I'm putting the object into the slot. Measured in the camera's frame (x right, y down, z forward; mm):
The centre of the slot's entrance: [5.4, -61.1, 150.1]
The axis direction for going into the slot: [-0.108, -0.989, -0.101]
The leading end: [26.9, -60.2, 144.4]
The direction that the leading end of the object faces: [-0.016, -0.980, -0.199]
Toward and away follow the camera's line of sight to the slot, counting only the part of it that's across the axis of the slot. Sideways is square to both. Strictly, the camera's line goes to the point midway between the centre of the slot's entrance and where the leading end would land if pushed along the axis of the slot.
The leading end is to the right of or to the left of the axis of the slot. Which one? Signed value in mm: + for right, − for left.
22

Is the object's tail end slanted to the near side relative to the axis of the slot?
No

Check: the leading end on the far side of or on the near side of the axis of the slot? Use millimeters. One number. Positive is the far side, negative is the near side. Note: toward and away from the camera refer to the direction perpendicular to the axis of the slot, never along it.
-3

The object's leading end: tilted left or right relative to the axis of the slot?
Right
